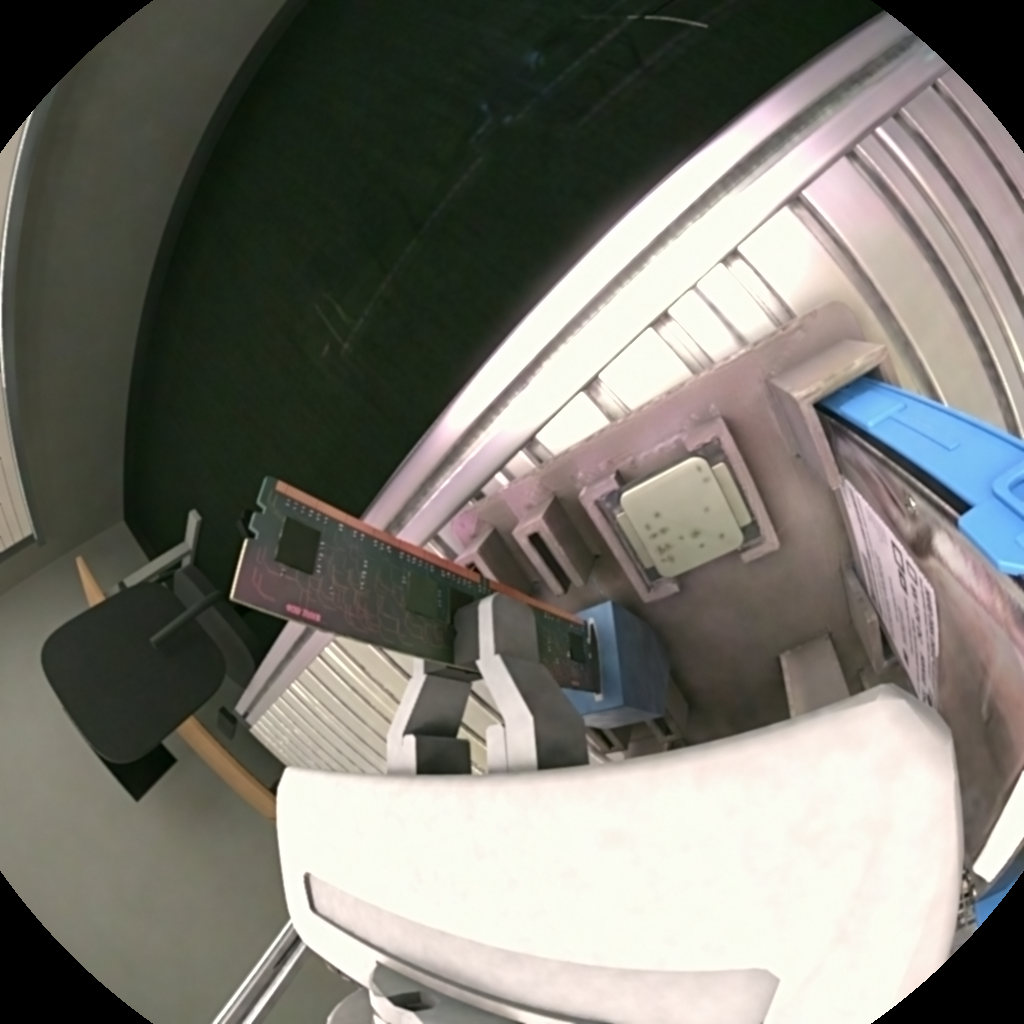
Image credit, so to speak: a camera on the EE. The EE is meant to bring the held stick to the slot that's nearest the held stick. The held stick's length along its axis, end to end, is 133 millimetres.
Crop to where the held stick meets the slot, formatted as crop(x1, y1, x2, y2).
crop(360, 490, 660, 790)
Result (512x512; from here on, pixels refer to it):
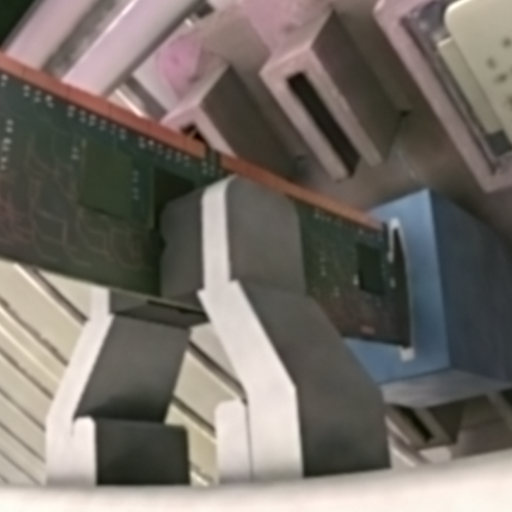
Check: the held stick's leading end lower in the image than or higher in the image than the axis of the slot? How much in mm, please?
0.0 mm
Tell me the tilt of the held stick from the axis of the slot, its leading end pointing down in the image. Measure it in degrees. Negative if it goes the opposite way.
-4
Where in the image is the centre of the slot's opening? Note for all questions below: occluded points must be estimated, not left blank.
[400, 286]
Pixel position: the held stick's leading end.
[393, 283]
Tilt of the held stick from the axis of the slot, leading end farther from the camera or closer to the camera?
farther
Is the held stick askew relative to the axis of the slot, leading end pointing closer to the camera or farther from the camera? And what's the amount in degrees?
farther, 3 degrees
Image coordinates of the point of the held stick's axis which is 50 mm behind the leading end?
[254, 242]
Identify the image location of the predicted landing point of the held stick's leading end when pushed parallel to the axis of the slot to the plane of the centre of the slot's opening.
[400, 286]
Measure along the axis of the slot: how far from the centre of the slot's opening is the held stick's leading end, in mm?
3.3 mm
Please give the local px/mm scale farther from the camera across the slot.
3.4
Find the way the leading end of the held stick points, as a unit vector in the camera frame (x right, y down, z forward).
[0.65, 0.40, 0.64]
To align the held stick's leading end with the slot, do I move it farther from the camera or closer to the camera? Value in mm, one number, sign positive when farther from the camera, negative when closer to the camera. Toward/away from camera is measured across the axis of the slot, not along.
-0.1
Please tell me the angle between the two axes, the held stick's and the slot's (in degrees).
5 degrees
